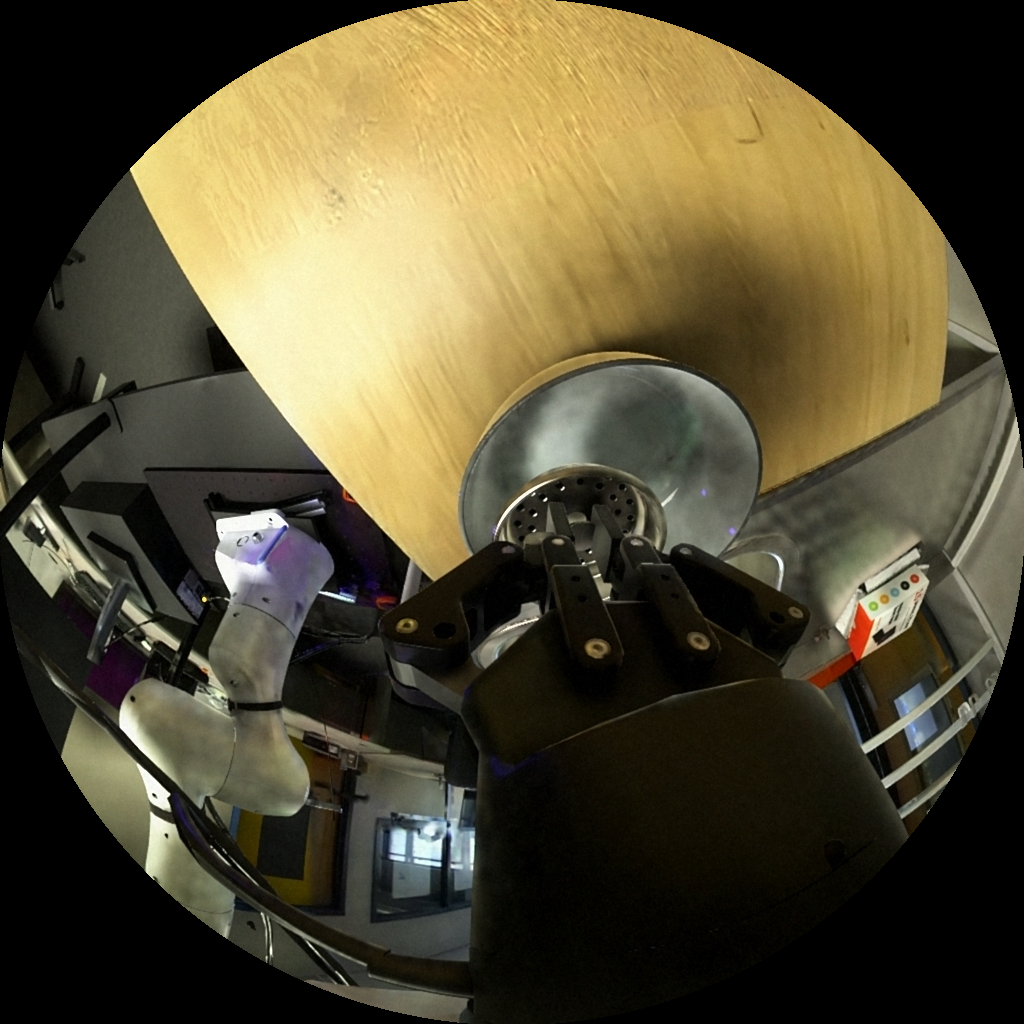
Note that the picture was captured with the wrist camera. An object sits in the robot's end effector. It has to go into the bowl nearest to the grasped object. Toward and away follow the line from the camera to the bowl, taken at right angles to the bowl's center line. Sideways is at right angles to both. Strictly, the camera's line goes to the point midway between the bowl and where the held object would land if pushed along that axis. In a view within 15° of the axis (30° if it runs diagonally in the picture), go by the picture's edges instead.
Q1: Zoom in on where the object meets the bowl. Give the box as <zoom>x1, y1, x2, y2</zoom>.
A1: <zoom>190, 50, 810, 670</zoom>
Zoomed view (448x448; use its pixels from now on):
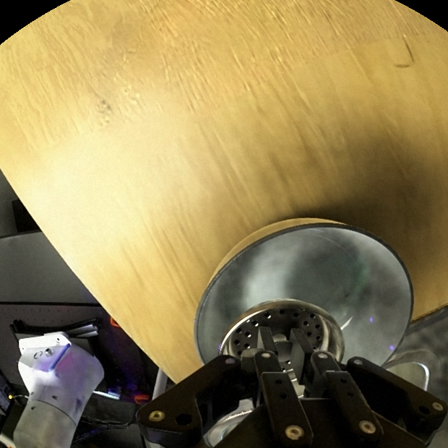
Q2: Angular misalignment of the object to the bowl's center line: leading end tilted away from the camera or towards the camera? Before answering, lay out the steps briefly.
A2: If it were straight, the object would be seen about 43° from end-on
It's seen about 37° from end-on
Its tail end leans 43 - 37 = 6° towards the camera, so its leading end points away from the camera
=> Away
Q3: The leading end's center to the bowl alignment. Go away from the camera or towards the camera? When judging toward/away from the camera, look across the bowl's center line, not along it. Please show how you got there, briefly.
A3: Leading end at (278, 339), bowl at (313, 339)
Gap along the axis ≈ 6.5 mm
Pushed straight in, it lands at (276, 333)
Its miss has a component of 17.3 px towards the camera
Scale that way ≈ 1.0 px/mm
Offset = 17.3 / 1.0 = 17.3 mm
=> Away
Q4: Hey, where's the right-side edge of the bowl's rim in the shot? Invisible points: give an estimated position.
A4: (411, 305)
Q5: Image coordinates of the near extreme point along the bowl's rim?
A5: (282, 233)
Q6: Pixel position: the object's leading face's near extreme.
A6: (263, 300)
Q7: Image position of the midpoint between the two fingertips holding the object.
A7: (278, 342)
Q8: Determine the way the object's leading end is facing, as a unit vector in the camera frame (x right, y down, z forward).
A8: [0.00, -0.57, 0.82]
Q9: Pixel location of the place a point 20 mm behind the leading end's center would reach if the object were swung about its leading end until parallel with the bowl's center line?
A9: (282, 359)
